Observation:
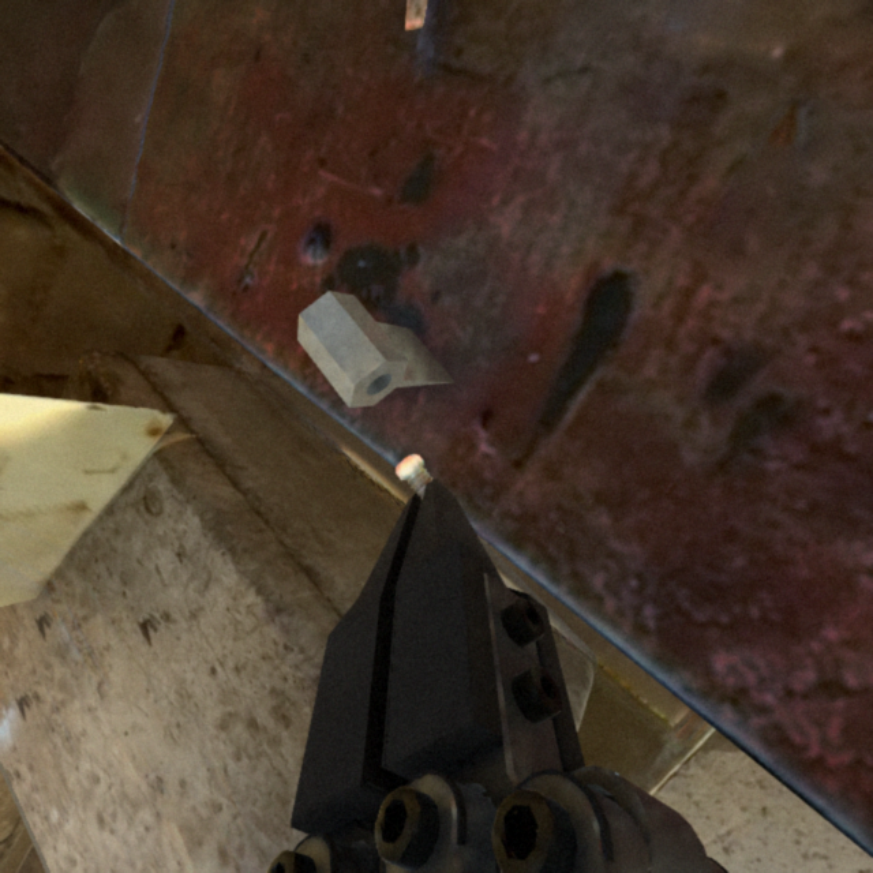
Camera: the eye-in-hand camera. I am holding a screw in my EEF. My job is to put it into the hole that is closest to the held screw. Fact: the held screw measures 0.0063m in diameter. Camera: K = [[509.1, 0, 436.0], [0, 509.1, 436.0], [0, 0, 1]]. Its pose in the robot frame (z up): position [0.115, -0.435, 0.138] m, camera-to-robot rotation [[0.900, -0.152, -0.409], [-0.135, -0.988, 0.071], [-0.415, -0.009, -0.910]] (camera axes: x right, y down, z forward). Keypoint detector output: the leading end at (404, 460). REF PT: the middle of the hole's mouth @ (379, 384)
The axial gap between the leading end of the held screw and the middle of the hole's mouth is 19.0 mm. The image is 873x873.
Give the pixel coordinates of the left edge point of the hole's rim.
(367, 394)

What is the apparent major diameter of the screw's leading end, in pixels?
29 px

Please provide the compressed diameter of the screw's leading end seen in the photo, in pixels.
5 px

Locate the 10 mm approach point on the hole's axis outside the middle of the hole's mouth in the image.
(404, 416)

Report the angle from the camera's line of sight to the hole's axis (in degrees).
65.1 deg

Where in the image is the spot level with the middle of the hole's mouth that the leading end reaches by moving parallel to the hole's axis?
(355, 396)

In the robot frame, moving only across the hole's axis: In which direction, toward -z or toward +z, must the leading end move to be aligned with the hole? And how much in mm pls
-z, 4.7 mm

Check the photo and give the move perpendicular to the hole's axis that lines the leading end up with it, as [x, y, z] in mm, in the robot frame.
[3.9, 2.5, -4.7]

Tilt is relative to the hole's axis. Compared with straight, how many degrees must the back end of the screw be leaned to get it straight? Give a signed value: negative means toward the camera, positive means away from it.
-6.6°

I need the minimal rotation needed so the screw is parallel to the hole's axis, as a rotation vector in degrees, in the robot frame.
[-5, -3, 2]

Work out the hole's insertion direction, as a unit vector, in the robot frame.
[-0.54, 0.84, 0.00]

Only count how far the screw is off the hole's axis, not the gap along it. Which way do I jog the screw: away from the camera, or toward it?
away
